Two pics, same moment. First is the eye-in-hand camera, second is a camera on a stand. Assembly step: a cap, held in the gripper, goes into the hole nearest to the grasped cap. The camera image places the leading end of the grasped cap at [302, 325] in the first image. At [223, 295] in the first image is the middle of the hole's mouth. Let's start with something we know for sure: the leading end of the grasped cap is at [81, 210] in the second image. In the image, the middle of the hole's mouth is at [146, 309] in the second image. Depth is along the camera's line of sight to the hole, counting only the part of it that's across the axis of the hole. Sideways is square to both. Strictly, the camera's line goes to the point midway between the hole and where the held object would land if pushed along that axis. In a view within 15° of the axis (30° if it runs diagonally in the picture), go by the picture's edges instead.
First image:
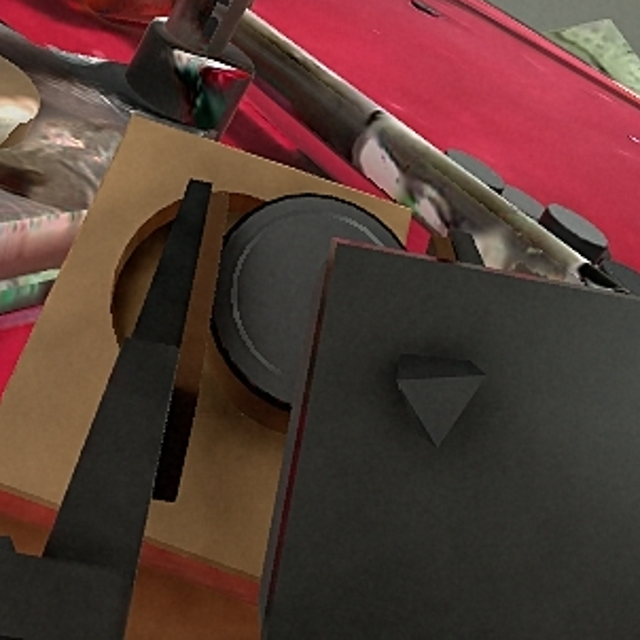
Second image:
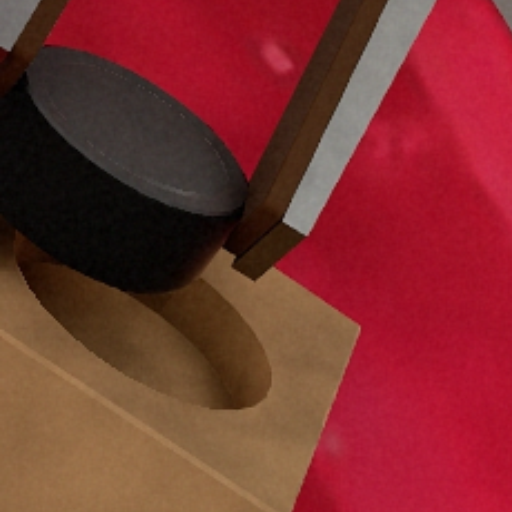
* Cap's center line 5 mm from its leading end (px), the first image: [308, 315]
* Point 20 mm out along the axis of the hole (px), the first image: [237, 252]
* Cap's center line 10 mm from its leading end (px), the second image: [122, 151]
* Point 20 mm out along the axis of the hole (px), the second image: [229, 191]
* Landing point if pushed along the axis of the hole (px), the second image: [59, 242]
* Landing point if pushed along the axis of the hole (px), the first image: [297, 335]

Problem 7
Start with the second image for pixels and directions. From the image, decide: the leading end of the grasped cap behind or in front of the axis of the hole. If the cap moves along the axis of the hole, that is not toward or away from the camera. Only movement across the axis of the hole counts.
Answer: Behind

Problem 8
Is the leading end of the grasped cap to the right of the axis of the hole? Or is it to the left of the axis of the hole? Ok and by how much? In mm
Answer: 14.1 mm left

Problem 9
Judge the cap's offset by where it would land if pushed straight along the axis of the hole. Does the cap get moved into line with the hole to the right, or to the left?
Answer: right
